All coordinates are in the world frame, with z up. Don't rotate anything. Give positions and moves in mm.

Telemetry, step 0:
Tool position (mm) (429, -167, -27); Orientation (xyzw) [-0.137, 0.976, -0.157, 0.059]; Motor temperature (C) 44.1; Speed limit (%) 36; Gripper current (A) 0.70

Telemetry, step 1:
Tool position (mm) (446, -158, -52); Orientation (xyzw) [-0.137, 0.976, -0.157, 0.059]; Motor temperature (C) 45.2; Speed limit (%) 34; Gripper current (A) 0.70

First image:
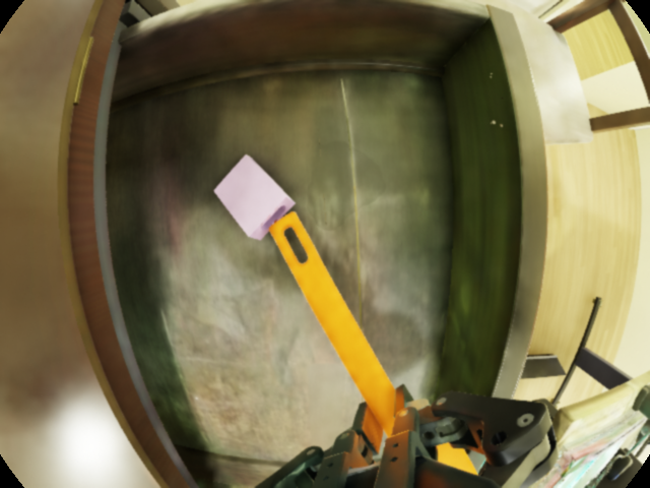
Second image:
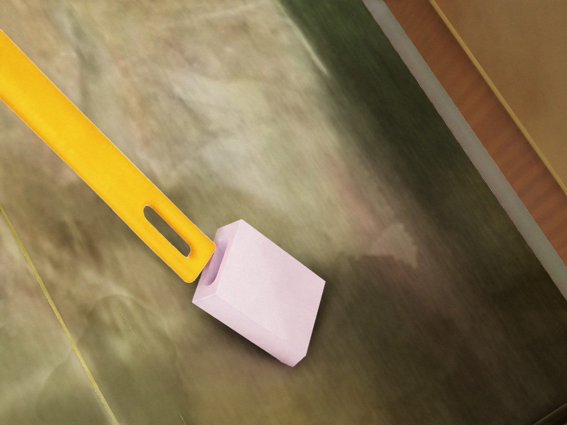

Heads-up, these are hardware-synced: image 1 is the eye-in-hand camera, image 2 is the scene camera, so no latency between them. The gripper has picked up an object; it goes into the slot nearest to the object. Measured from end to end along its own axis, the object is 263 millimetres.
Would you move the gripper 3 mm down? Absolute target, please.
(446, -158, -55)

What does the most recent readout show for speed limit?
34%

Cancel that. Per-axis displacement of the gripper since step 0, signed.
(17, 9, -25)
